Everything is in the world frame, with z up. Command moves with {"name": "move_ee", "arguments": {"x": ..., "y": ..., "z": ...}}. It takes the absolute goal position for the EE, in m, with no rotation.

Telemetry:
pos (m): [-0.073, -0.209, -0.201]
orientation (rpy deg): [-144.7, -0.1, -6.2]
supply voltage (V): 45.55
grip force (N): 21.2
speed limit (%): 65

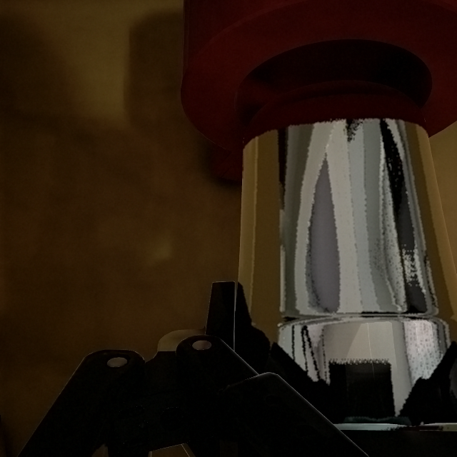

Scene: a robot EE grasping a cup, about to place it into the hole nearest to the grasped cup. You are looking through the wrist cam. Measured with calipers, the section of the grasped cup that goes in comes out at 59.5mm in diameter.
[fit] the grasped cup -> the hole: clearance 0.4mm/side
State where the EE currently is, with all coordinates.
[-0.073, -0.209, -0.201]
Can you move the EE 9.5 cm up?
{"name": "move_ee", "arguments": {"x": -0.073, "y": -0.209, "z": -0.106}}
